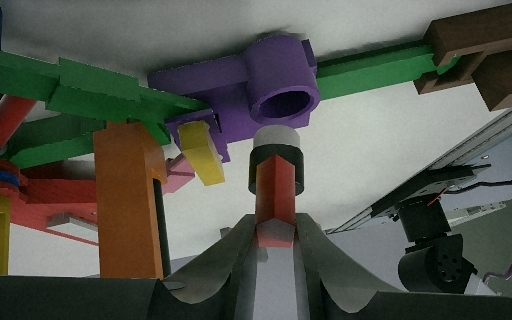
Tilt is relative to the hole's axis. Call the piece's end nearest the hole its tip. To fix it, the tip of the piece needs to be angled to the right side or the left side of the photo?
It needs to be angled to the left side.

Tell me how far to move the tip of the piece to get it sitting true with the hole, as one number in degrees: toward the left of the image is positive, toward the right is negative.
12.9°

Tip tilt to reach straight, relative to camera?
5.9° toward the camera.

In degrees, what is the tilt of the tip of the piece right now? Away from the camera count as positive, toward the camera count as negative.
+5.9°

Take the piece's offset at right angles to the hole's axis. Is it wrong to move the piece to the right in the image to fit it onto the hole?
No

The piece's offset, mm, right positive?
-7 mm
